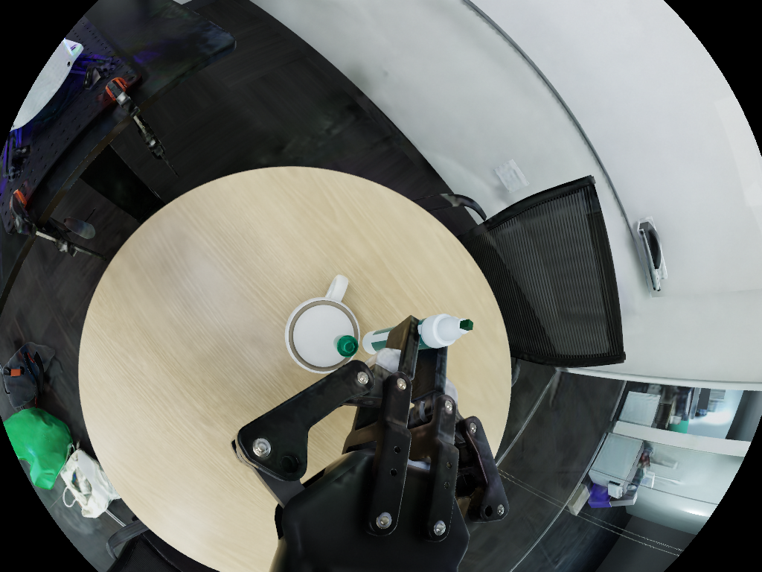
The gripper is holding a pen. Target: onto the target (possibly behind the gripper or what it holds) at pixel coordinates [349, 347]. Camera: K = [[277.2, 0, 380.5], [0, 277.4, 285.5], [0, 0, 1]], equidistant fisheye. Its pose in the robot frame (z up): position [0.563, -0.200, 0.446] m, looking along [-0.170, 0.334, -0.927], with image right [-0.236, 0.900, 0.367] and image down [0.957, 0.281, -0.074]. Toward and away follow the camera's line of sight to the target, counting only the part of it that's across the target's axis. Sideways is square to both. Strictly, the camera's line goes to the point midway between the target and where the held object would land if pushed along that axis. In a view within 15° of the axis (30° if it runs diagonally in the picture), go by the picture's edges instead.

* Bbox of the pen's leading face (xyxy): [362, 331, 383, 354]
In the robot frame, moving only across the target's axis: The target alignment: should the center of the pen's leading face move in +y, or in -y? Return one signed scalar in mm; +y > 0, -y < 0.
-14
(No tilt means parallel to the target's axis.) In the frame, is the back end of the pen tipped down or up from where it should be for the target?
up
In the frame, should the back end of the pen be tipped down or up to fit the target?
down
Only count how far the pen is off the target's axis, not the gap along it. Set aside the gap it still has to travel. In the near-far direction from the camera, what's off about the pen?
It's too far from the camera.
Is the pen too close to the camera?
No.
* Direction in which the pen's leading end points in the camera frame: [-0.41, 0.25, 0.88]
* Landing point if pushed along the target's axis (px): (367, 340)
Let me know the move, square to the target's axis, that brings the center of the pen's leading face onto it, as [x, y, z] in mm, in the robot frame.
[8.4, -13.7, 0.0]
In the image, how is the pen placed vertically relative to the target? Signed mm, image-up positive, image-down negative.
+11 mm
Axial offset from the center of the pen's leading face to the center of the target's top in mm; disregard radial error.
Unclear at this size: about 0 to 22 mm. A closer look would help.
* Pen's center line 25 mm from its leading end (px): (386, 340)
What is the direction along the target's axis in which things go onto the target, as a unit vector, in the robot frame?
[0.00, 0.00, -1.00]
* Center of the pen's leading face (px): (373, 342)
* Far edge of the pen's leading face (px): (382, 347)
